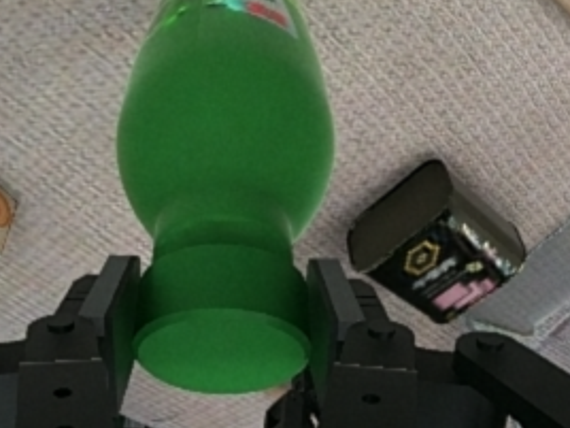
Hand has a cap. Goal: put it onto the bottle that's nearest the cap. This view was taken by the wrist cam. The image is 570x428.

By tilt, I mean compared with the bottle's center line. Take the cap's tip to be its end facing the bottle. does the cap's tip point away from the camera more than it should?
no
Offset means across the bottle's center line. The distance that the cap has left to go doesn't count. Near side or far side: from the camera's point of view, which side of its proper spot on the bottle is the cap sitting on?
Far side
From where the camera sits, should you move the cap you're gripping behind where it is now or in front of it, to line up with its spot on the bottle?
In front
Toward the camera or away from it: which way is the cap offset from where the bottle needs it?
Away
